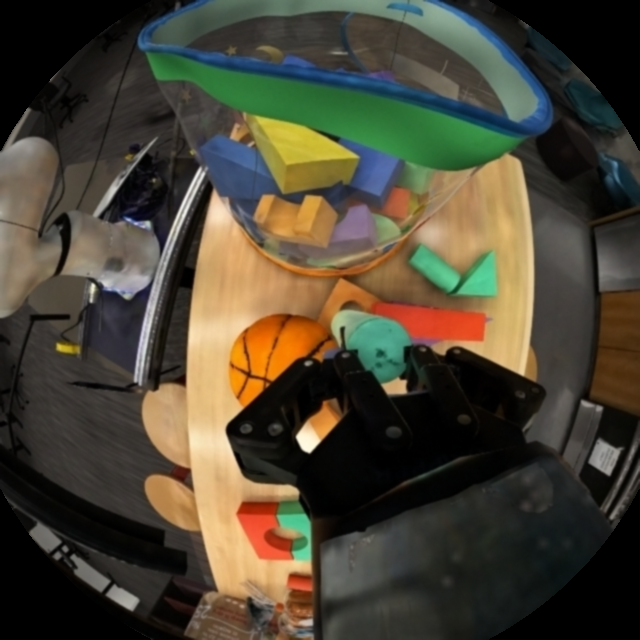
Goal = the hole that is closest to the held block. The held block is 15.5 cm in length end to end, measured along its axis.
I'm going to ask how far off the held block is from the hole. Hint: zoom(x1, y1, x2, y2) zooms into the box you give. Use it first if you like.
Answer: zoom(310, 270, 410, 370)
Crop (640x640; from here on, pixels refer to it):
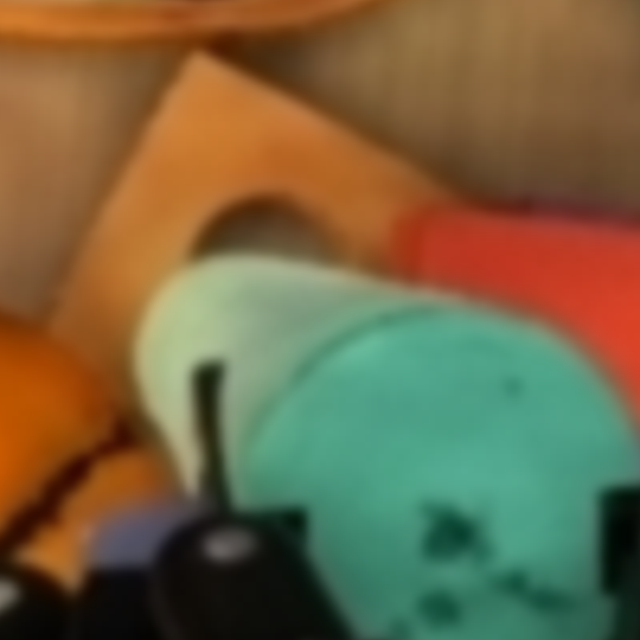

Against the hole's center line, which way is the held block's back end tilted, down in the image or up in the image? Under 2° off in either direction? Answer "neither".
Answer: Down
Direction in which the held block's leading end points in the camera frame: [-0.01, -0.06, 1.00]
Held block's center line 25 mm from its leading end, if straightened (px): (248,363)

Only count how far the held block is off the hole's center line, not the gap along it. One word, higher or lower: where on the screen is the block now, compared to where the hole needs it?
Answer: lower

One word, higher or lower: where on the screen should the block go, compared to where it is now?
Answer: higher
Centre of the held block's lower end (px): (238,356)
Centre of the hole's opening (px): (271,286)

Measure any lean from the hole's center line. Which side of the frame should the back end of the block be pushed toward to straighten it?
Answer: Left

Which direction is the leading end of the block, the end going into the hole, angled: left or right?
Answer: left
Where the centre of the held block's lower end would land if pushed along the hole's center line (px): (223,347)
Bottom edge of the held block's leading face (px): (237,459)
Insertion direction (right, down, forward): [0.04, -0.02, 1.00]

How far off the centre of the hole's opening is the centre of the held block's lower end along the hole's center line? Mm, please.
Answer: Can't tell exactly from nearly end-on: about 34 to 68 mm. A look from the side would settle it.
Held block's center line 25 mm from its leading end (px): (255,369)
